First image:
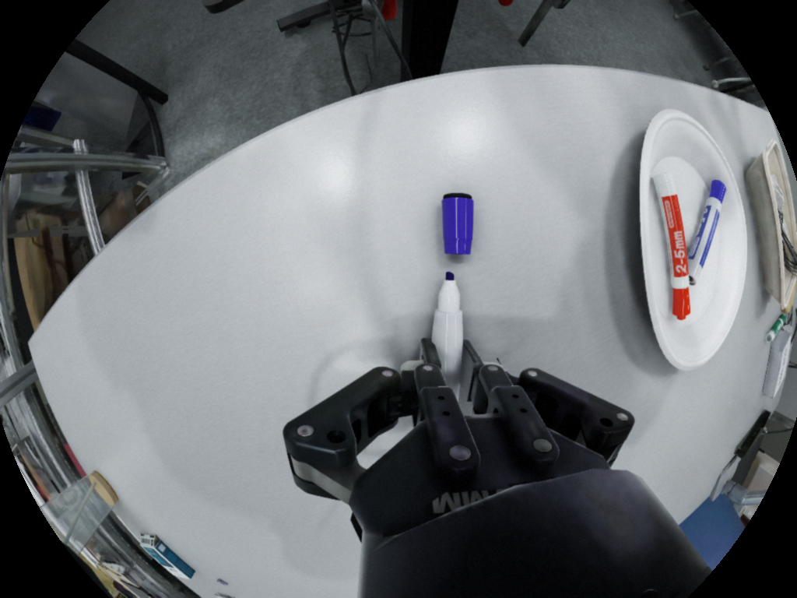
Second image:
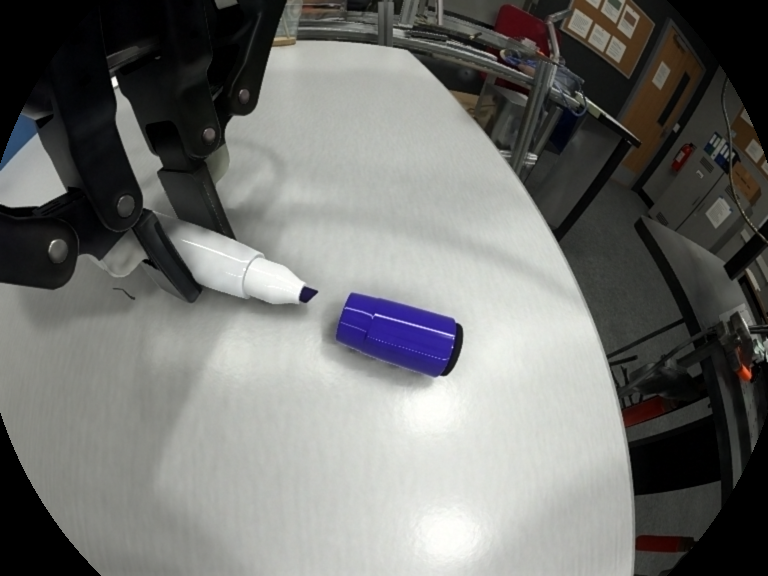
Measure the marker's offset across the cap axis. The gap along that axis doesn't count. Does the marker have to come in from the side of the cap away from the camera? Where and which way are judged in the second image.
Yes
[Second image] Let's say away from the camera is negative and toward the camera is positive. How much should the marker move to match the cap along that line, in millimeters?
+2.8 mm
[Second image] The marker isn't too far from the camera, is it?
Yes, it is.
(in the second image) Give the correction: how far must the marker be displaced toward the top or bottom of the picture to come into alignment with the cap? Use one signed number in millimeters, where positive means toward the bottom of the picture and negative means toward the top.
+3.2 mm
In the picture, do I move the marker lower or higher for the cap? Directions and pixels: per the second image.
Move it lower in the picture.
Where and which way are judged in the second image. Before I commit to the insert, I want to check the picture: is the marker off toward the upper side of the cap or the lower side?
It's off toward the upper side in the picture.
